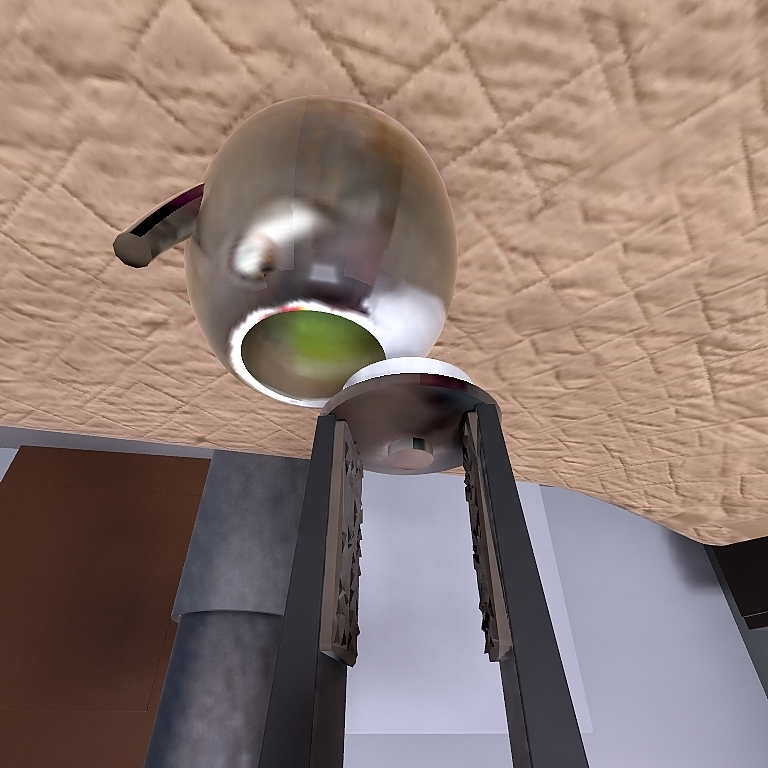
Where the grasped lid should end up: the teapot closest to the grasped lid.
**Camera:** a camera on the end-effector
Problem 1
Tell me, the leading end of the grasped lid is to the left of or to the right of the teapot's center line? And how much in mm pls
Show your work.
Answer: Leading end at (408, 399), teapot at (314, 362)
Gap along the axis ≈ 11.1 mm
Pushed straight in, it lands at (407, 367)
Its miss has a component of 92.5 px to the right
Scale that way ≈ 3.62 px/mm
Offset = 92.5 / 3.62 = 25.6 mm
=> right, 25.6 mm

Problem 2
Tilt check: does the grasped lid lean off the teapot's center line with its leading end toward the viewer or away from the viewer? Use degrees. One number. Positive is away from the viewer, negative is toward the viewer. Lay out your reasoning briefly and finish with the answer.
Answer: Leading end at (408, 399)
10 mm back along its center line: (409, 432)
If it were straight, that would be at (409, 432)
The difference has a component of 0.1 px away from the viewer
At about 2.08 px/mm, that's 0.1 / 2.08 = 0.0 mm
Its back end leans asin(0.0 / 10) = 0° that way
=> 0
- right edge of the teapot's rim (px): (386, 365)
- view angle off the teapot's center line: 51°
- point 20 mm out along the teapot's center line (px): (306, 424)
